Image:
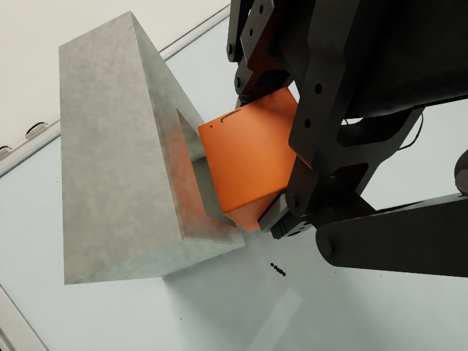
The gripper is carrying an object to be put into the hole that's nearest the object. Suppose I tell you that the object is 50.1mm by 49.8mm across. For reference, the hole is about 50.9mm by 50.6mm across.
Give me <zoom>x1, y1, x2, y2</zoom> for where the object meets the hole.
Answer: <zoom>40, 40, 290, 290</zoom>
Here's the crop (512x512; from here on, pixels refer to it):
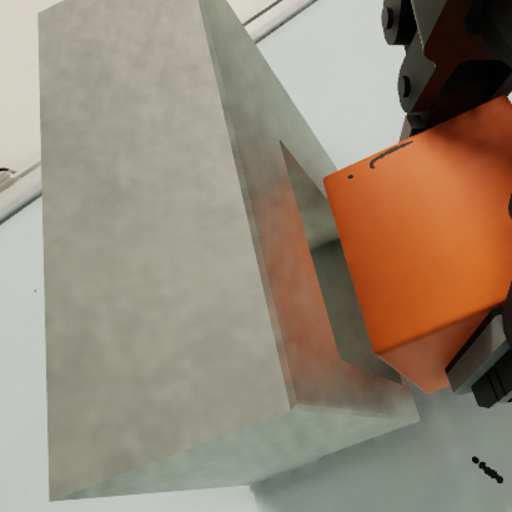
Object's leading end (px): (377,295)

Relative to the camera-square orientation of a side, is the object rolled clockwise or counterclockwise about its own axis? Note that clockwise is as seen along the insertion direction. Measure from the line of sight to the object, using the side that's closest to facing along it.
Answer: Clockwise

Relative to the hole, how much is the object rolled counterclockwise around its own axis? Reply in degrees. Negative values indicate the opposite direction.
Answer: -6
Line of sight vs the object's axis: 80°
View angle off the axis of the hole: 78°

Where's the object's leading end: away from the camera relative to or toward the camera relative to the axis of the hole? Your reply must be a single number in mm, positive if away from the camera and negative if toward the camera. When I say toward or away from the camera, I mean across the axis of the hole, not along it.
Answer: +14

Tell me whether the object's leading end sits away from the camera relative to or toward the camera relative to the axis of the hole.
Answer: Away

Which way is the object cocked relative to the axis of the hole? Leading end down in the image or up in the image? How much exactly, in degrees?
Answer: Down, 1°
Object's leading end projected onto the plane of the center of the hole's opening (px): (368,298)

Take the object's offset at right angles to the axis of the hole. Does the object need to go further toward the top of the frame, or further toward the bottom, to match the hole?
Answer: Further toward the top

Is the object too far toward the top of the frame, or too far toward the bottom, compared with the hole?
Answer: Too far toward the bottom
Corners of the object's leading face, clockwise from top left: (319,176), (380,260), (426,395), (373,356)
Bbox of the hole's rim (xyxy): [278, 137, 402, 385]
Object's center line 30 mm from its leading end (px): (478,252)
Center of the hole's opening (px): (348,277)
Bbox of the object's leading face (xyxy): [319, 176, 426, 395]
